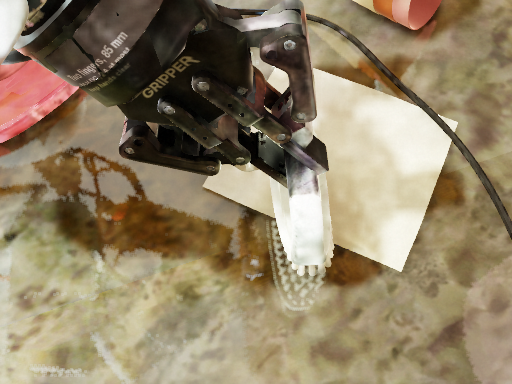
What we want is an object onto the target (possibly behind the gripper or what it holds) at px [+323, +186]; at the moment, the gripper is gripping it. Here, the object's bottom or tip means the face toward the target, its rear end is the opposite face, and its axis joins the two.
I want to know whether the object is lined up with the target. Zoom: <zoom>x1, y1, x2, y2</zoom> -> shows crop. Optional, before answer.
<zoom>170, 70, 460, 360</zoom>
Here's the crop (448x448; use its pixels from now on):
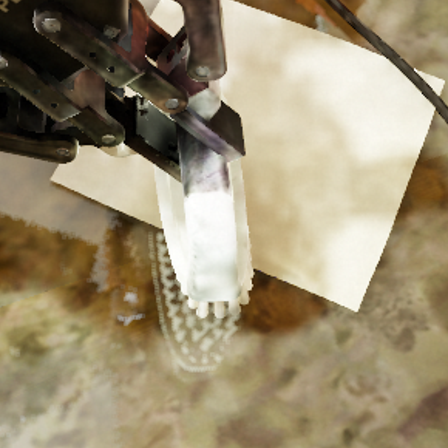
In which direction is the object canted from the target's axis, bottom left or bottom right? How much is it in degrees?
1 degree right
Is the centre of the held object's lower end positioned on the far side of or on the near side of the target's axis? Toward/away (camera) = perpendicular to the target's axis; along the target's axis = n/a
near side
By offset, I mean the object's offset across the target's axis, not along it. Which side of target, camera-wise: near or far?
Near.
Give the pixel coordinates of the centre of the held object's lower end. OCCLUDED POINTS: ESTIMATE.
(204, 214)
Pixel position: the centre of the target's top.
(237, 179)
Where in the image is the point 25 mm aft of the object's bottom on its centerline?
(206, 185)
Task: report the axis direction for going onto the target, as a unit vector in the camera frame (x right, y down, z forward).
[0.01, 0.52, 0.86]
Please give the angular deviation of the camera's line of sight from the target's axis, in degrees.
32
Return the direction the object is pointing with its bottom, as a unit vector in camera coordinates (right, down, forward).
[0.03, 0.53, 0.85]
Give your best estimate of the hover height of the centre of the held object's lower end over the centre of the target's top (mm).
15.3
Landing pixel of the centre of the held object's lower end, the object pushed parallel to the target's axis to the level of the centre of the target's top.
(202, 230)
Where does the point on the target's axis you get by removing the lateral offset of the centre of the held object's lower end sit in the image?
(240, 162)
